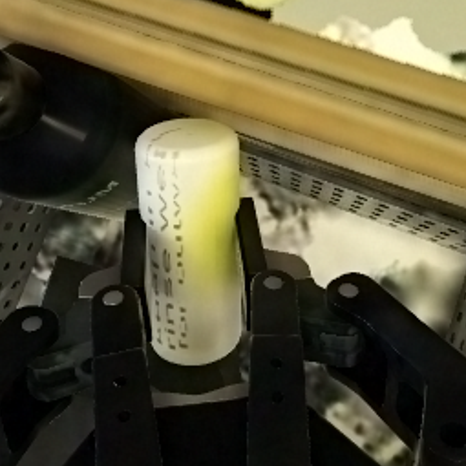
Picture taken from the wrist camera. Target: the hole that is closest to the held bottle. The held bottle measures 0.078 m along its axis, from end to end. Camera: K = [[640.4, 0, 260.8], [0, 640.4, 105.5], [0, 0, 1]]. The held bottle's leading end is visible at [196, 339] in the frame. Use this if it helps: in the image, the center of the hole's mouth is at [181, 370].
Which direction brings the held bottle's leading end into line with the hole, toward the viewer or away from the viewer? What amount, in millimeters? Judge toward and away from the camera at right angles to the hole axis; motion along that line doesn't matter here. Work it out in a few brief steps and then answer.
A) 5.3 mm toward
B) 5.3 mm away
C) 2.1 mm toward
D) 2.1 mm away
Leading end at [196, 339], hole at [181, 370]
Gap along the axis ≈ 14.7 mm
Pushed straight in, it lands at [181, 374]
Its miss has a component of 3.7 px toward the viewer
Scale that way ≈ 1.74 px/mm
Offset = 3.7 / 1.74 = 2.1 mm
Answer: D
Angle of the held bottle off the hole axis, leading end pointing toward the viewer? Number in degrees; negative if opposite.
-13
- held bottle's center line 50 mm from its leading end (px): [188, 213]
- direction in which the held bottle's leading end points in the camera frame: [0.02, 0.93, 0.36]
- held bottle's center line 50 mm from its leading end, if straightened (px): [251, 213]
